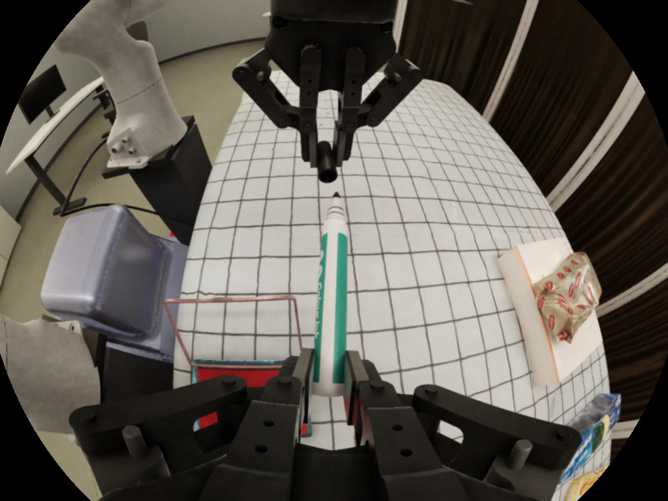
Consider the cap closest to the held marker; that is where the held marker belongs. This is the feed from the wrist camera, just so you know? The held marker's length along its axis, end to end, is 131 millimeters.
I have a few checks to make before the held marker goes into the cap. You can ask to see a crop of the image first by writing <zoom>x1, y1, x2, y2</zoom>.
<zoom>290, 130, 390, 230</zoom>
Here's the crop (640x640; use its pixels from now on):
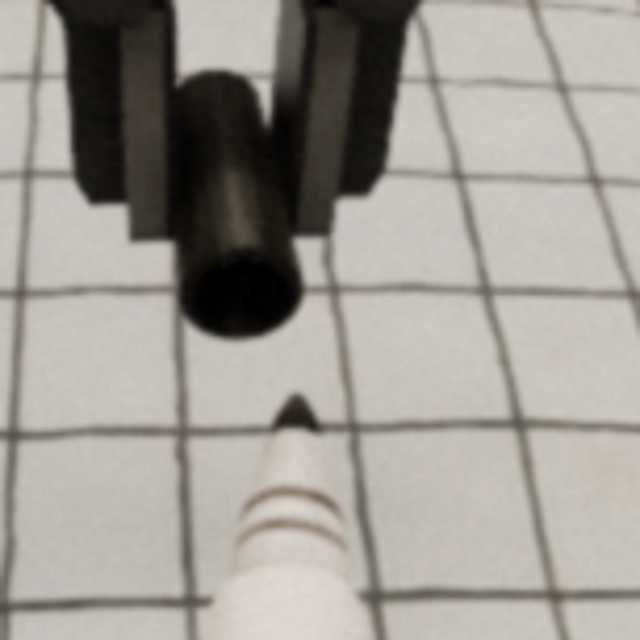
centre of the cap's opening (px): (242, 297)
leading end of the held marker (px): (297, 397)
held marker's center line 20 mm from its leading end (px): (291, 532)
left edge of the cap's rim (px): (191, 305)
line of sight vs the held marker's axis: 45°
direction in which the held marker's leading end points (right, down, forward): [0.04, -0.86, 0.51]
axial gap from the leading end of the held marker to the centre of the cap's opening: 25.9 mm
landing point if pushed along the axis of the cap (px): (272, 250)
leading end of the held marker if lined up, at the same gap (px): (263, 444)
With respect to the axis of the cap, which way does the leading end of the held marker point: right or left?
right
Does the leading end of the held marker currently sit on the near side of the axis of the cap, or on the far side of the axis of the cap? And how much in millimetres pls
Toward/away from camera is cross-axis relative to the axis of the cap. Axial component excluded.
7.2 mm to the near side
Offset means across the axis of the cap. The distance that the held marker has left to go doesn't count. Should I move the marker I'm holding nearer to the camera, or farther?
I should move it farther.
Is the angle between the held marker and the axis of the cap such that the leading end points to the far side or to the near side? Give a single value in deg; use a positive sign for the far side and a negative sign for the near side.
1
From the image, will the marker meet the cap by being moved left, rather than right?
Yes
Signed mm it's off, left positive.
-4.7 mm
